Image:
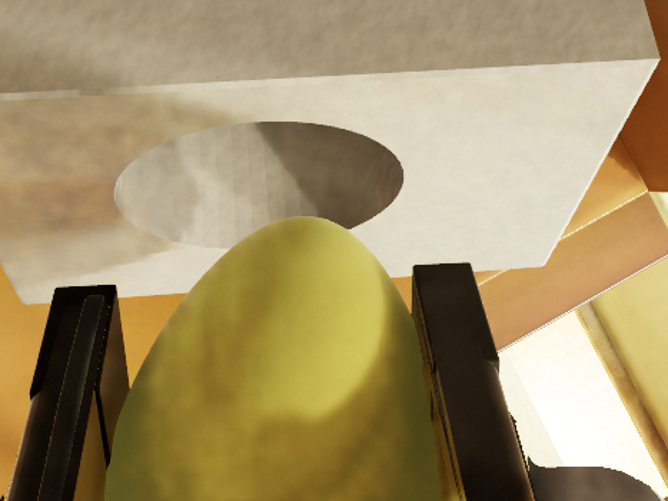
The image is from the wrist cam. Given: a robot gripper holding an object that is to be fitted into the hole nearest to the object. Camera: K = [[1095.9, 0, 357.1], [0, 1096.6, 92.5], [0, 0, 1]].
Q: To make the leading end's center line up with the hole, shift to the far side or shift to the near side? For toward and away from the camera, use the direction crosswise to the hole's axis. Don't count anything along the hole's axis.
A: far side
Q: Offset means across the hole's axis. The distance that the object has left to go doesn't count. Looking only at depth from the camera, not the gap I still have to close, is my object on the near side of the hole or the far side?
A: It's on the near side.
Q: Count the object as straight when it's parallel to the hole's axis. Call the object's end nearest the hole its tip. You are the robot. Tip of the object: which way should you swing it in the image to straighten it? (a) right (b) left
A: b
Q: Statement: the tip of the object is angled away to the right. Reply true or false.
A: true
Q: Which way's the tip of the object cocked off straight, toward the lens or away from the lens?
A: Away
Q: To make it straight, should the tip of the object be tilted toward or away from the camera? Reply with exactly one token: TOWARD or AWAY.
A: TOWARD
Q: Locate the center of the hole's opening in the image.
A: x=261, y=192
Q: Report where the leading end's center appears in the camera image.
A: x=312, y=223
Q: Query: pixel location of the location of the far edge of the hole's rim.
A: x=267, y=248
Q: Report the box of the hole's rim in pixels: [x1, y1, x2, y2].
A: [114, 121, 404, 249]
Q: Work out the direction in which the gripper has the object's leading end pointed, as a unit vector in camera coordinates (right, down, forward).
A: [0.09, -0.82, 0.56]
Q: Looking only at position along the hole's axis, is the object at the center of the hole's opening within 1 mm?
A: no
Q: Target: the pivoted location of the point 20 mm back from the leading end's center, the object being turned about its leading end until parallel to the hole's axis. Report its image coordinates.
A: x=326, y=383
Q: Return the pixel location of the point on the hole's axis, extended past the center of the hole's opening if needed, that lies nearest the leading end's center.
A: x=265, y=253
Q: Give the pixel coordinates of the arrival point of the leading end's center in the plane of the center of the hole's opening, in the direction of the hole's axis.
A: x=306, y=160
